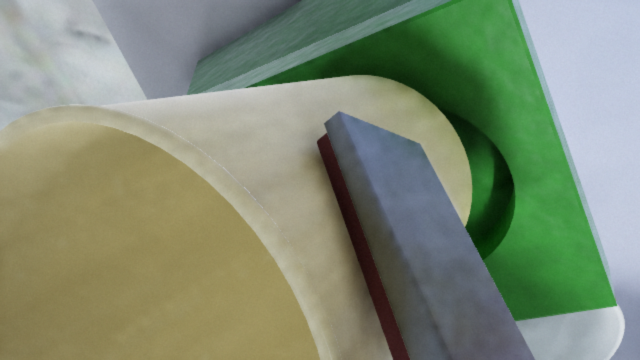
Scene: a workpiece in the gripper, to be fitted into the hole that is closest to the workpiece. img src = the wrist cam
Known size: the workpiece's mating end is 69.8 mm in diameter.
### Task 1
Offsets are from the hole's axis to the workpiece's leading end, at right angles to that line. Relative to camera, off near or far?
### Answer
Near

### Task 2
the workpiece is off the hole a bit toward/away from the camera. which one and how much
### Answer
toward, 8.2 mm

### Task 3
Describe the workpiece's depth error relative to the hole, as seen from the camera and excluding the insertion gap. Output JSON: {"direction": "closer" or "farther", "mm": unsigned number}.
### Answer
{"direction": "closer", "mm": 8.2}

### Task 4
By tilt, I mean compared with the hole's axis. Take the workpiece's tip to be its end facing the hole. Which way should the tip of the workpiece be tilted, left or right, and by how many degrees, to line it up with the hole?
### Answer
Left, 14 degrees

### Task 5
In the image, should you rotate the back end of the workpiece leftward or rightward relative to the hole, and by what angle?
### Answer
Rightward, 14°

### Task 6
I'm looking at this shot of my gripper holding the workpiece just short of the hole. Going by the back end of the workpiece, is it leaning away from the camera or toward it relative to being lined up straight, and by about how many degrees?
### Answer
Toward the camera, 11°

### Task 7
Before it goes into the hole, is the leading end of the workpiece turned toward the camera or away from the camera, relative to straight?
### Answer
away

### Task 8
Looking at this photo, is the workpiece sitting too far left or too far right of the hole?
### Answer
It's sitting too far left.

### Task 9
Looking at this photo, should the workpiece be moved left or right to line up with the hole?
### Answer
It should be moved right.
